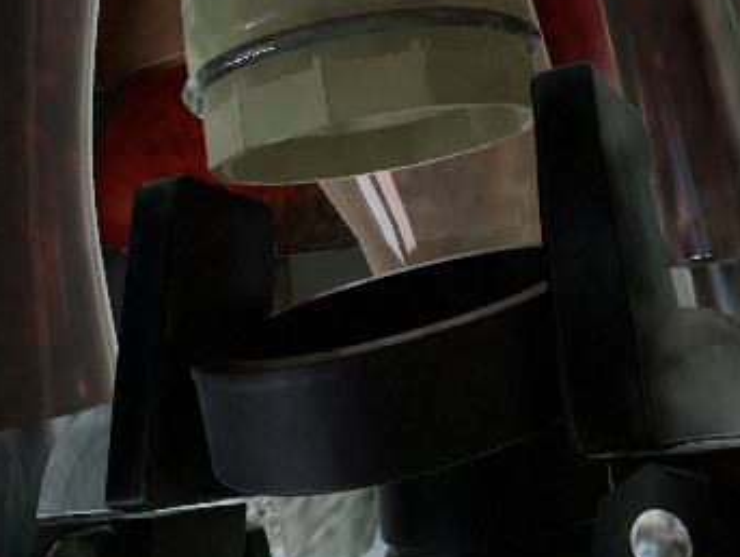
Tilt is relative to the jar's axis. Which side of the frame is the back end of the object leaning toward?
Right
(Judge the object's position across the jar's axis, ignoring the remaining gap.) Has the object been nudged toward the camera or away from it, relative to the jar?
Toward it
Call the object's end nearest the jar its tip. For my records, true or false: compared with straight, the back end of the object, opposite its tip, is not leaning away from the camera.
False
